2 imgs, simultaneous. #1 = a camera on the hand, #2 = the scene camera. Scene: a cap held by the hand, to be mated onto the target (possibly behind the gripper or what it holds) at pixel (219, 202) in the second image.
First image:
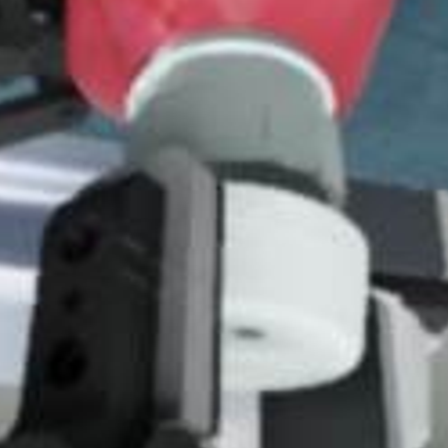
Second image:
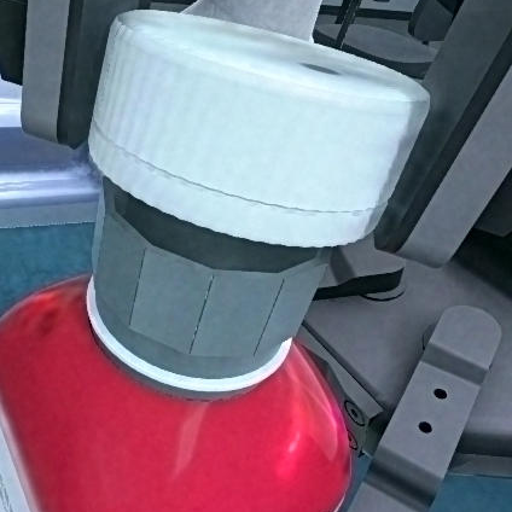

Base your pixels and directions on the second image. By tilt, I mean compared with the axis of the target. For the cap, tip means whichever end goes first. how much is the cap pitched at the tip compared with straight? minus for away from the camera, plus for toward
+8°
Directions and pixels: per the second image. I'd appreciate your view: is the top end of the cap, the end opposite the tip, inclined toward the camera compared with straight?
No
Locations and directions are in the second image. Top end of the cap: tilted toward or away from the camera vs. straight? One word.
away
